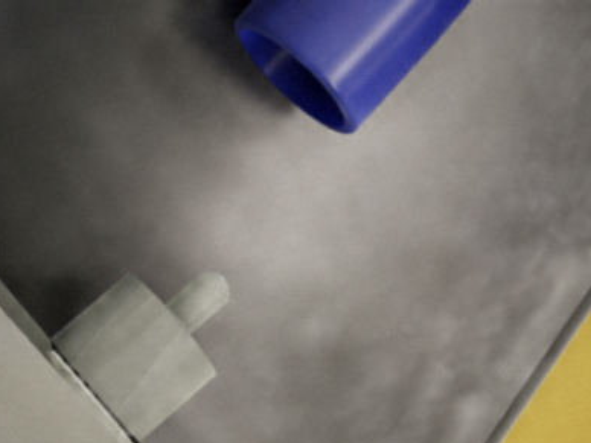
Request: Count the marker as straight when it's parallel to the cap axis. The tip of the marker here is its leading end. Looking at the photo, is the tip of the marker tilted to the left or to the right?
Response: To the right.
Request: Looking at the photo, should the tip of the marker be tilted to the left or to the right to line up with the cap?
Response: To the left.
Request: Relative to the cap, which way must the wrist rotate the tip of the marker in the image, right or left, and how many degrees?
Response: Left, 7 degrees
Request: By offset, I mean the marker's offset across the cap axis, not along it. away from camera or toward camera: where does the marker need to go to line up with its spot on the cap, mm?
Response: away from camera, 5.3 mm
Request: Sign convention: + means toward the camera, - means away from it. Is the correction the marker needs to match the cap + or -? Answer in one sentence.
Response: The correction is -.
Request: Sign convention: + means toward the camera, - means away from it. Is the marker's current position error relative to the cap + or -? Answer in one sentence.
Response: The error is +.
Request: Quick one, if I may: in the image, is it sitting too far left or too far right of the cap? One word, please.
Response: right
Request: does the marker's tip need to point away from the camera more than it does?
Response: no
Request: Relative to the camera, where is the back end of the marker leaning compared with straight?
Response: Toward the camera
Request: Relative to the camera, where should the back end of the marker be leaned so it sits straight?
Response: Away from the camera
